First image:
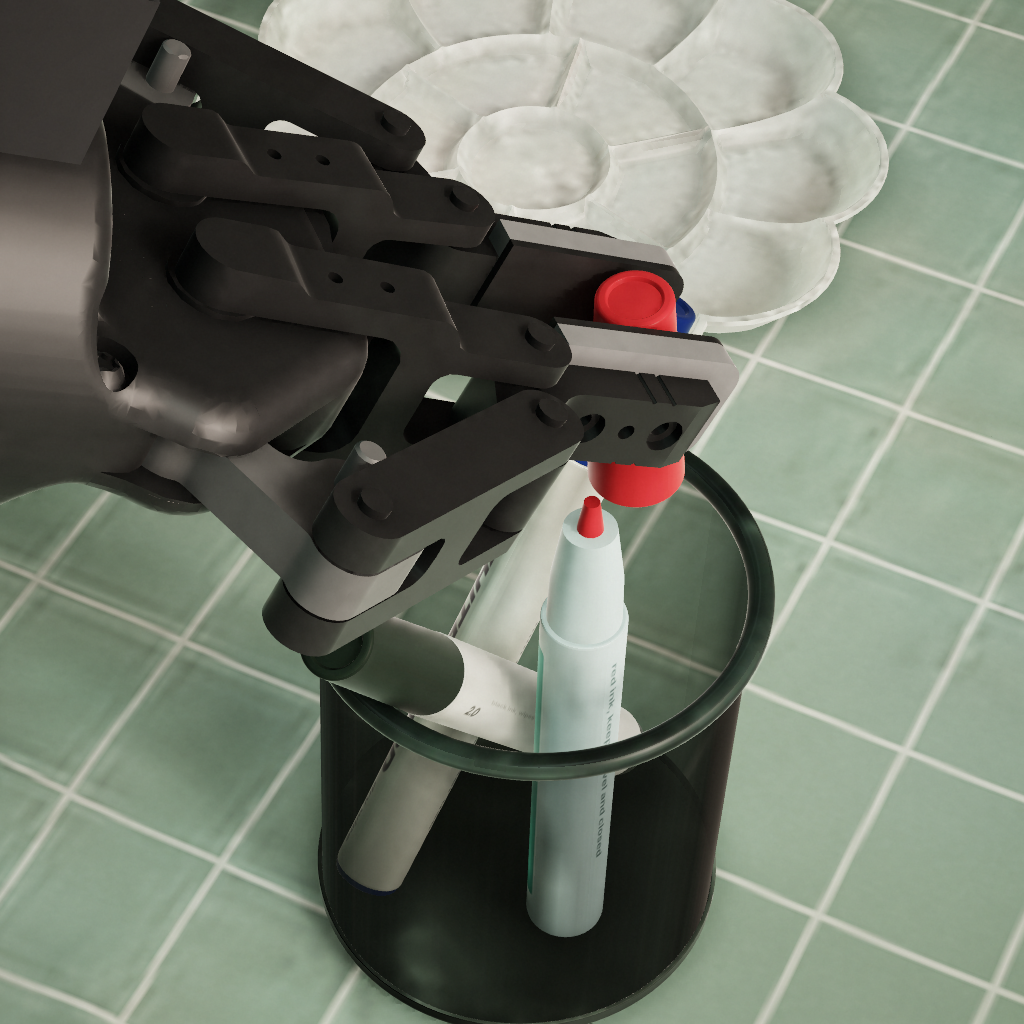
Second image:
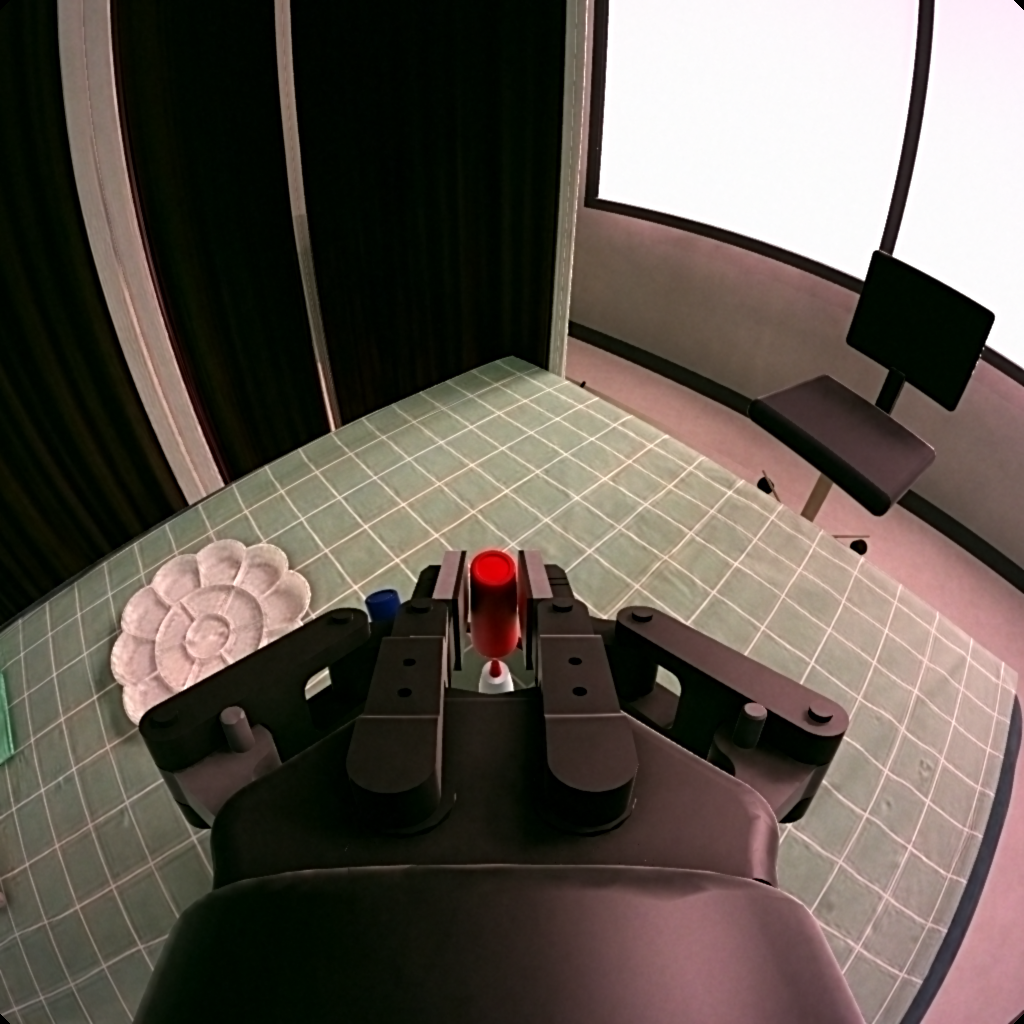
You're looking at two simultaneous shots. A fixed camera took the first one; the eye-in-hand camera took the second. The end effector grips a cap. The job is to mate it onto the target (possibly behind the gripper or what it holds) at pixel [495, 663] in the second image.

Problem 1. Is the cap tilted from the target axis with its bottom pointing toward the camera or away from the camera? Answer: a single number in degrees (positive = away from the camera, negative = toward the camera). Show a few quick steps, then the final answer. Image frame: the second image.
Bottom at x=494, y=637
30 mm back along its center line: x=493, y=593
If it were straight, that would be at x=492, y=587
The difference has a component of 5.4 px toward the camera
At about 2.56 px/mm, that's 5.4 / 2.56 = 2.1 mm
Its top leans asin(2.1 / 30) = 4° that way, so its bottom points away from the camera
So: 4
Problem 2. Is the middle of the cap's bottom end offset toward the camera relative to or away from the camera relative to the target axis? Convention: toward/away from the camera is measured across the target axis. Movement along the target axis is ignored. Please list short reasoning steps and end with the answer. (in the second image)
The second image: bottom at x=494, y=637, target at x=495, y=663
The first image: bottom at x=636, y=470, target at x=592, y=502
Let g be the gap along the axis, d the offset away from the second image's camera, and s the offset to the right in the second image
s ≈ 0.0 mm
In the second image it looks 9.6 mm out along the axis: 0.47 g + 0.88 d = 9.6
In the first image it looks 6.1 mm out along the axis: 0.66 g + 0.33 d - 0.67 s = 6.1
Solving: g = 5.2 mm, d = 8.1 mm
So: away
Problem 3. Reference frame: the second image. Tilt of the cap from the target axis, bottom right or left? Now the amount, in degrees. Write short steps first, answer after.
Bottom at x=494, y=637
30 mm back along its center line: x=493, y=593
If it were straight, that would be at x=492, y=587
The difference has a component of 0.5 px right
At about 3.19 px/mm, that's 0.5 / 3.19 = 0.2 mm
Its top leans asin(0.2 / 30) = 0° that way
So: 0 degrees
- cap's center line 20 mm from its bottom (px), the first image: x=635, y=395
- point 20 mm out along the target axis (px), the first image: x=597, y=425
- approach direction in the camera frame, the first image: [-0.03, 0.66, 0.75]
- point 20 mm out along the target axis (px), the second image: x=494, y=634
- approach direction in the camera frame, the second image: [-0.01, 0.71, 0.70]
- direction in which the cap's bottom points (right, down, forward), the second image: [-0.02, 0.66, 0.75]
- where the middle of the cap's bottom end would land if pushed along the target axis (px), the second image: x=494, y=644
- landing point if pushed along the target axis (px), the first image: x=634, y=489
